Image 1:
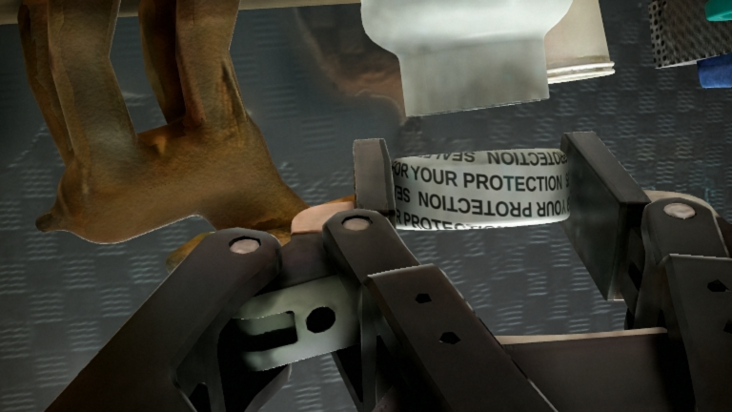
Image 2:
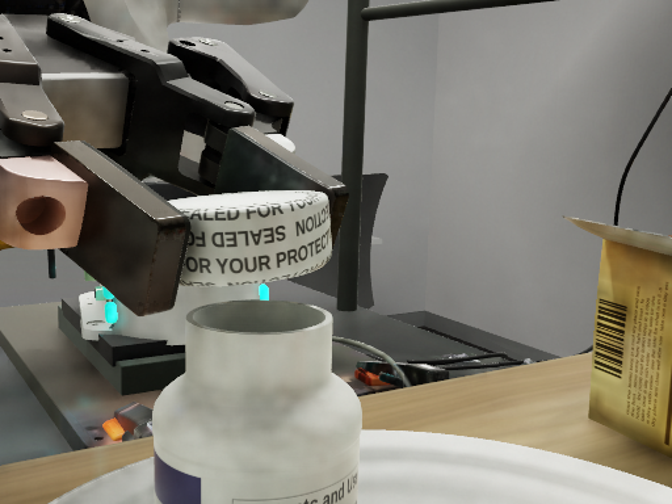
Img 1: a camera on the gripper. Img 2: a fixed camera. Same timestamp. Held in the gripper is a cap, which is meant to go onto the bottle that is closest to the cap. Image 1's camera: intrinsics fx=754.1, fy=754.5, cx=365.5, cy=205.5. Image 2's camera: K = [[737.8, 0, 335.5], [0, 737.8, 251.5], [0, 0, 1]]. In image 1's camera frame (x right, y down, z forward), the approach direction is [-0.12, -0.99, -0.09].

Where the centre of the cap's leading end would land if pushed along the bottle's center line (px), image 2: (242, 313)
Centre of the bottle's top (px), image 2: (259, 314)
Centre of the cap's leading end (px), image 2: (242, 268)
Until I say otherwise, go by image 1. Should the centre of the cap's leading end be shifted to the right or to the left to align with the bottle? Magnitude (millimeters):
Right, 2 mm
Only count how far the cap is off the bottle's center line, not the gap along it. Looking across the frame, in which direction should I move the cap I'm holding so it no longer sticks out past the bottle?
To the right.
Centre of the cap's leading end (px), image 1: (474, 154)
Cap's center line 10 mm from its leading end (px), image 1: (477, 199)
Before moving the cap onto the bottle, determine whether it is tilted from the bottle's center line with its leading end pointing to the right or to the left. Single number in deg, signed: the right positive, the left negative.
3
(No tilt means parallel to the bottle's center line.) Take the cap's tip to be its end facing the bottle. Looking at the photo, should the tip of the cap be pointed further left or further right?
It should be pointed further left.
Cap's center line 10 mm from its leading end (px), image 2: (238, 223)
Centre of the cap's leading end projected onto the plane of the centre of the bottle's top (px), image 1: (469, 108)
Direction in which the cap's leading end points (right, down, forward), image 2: [0.06, 0.98, 0.16]
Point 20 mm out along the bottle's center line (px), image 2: (260, 224)
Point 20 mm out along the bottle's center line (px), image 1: (486, 196)
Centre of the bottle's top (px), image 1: (476, 108)
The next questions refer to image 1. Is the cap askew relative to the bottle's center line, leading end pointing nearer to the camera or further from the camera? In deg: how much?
Further, 4 degrees
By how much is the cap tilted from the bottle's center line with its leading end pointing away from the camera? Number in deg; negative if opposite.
4
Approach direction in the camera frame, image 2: [-0.03, 0.99, 0.15]
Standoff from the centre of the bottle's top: 10 mm
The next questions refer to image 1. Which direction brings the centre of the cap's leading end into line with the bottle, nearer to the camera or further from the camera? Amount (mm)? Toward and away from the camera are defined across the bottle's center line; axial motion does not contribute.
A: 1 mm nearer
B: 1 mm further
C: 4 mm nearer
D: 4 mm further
D
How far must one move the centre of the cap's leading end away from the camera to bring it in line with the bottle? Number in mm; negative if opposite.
4
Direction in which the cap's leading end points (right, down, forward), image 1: [-0.06, -1.00, -0.03]
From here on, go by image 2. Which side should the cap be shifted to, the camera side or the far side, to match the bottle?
The camera side, 1 mm.
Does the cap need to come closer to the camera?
Yes.
